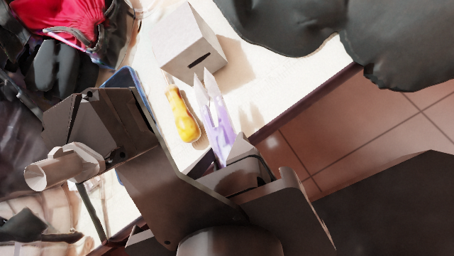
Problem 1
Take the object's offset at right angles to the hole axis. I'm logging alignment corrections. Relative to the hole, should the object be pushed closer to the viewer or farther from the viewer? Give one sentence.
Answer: It should be pushed farther from the viewer.

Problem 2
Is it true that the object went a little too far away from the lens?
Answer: No

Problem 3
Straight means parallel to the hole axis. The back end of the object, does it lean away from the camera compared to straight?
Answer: Yes

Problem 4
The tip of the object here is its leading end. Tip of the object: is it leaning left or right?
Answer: Right.

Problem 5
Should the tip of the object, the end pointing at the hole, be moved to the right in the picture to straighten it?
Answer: No

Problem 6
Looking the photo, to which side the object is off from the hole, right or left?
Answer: Left
